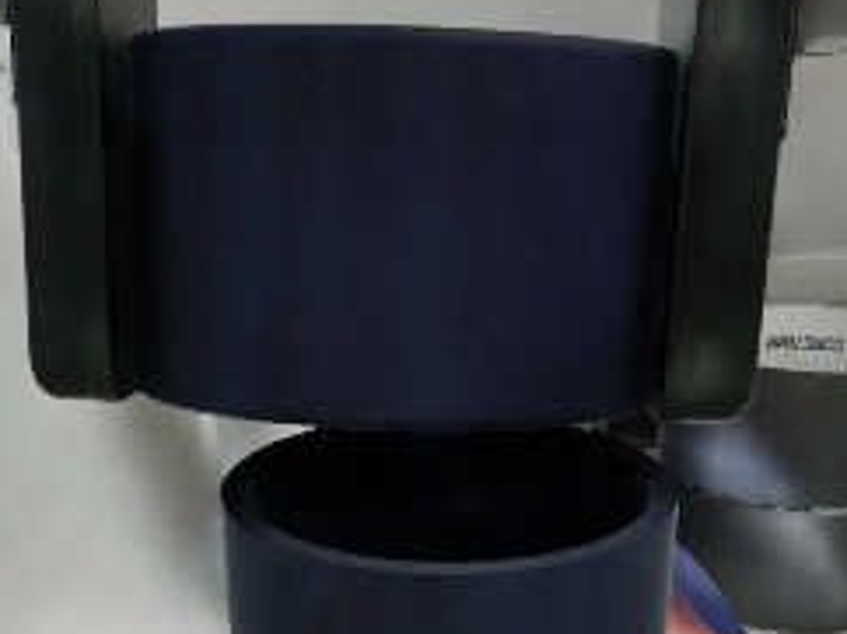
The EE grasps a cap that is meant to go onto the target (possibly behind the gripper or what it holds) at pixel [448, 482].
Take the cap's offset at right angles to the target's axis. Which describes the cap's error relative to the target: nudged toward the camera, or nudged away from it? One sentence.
It's nudged away from the camera.
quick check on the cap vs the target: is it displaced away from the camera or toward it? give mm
away from the camera, 6.5 mm
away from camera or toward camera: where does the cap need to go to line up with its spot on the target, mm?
toward camera, 6.5 mm
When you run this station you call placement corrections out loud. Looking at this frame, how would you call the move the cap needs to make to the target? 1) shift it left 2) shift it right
2
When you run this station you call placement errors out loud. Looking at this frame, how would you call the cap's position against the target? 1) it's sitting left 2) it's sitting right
1
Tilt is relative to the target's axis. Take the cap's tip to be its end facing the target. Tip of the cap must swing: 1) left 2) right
2
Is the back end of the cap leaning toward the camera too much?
No
